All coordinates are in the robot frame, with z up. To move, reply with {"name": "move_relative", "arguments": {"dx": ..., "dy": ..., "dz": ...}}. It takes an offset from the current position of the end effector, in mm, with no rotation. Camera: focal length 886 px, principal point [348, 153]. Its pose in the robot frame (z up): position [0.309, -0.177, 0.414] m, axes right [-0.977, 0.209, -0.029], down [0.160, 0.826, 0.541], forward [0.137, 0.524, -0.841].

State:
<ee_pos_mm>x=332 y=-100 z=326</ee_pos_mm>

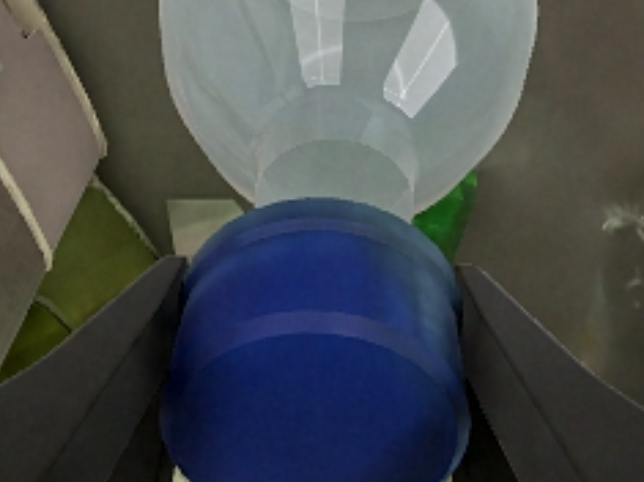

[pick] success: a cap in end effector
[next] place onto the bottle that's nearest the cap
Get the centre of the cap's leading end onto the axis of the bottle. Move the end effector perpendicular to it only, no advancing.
{"name": "move_relative", "arguments": {"dx": 1, "dy": 7, "dz": 0}}
